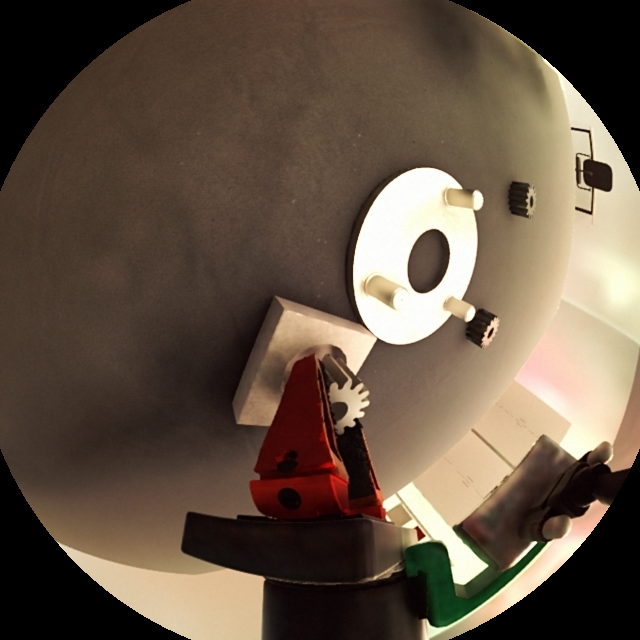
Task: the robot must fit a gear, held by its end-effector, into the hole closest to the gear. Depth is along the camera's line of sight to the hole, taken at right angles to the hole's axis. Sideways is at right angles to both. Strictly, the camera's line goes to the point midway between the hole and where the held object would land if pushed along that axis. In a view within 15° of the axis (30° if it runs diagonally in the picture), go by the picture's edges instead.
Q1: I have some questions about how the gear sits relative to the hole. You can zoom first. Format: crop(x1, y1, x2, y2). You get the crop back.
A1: crop(240, 290, 390, 440)
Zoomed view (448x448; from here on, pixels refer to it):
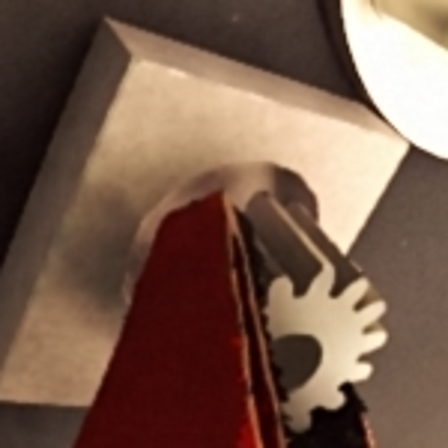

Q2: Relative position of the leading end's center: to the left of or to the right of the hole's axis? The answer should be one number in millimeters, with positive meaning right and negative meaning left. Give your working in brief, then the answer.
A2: Leading end at (225, 282), hole at (227, 251)
Gap along the axis ≈ 7.1 mm
Pushed straight in, it lands at (211, 260)
Its miss has a component of 17.8 px left
Scale that way ≈ 4.91 px/mm
Offset = 17.8 / 4.91 = 3.6 mm
Answer: -3.6
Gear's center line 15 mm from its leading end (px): (256, 330)
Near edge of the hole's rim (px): (183, 182)
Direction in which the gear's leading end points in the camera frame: [-0.39, -0.38, 0.84]
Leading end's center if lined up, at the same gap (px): (241, 273)
